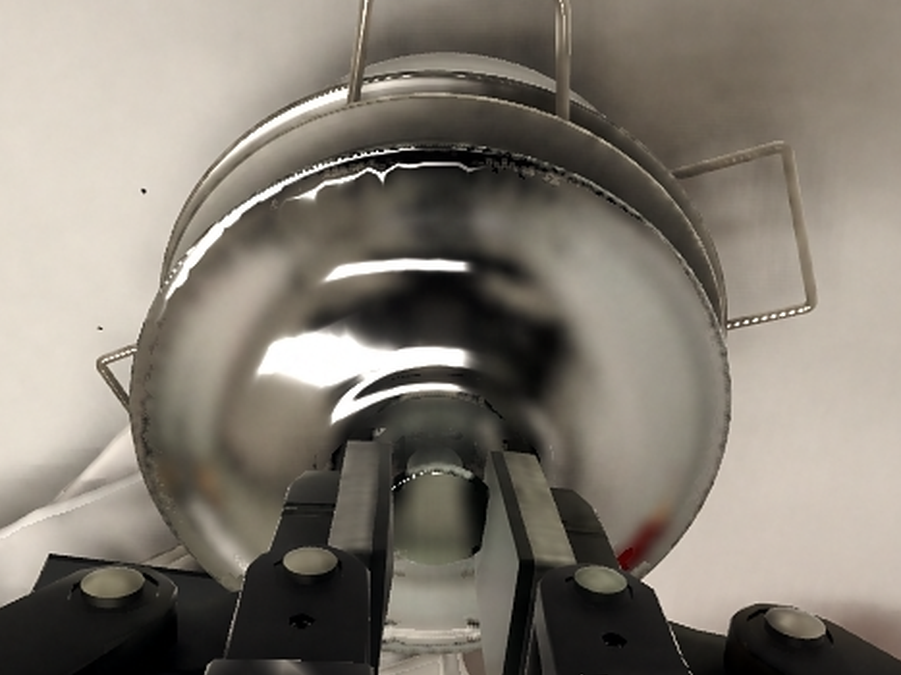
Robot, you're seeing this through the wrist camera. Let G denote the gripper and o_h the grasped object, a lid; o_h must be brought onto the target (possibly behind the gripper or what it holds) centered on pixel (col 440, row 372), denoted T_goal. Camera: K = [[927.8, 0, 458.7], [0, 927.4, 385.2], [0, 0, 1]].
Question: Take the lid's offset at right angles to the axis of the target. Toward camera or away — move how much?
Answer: 1.4 mm toward the camera.
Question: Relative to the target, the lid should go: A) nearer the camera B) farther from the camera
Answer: A
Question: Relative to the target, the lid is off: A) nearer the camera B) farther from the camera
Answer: B
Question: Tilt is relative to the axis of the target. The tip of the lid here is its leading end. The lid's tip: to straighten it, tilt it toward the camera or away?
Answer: Toward, by 6°.
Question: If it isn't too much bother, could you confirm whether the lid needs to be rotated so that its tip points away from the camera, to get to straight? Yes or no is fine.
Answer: No
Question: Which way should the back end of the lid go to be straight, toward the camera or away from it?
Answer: Away from the camera, by 6°.
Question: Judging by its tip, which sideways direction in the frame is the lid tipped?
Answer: Left
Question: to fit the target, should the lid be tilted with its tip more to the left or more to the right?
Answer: right
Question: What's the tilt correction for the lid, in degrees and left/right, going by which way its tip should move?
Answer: 3° right
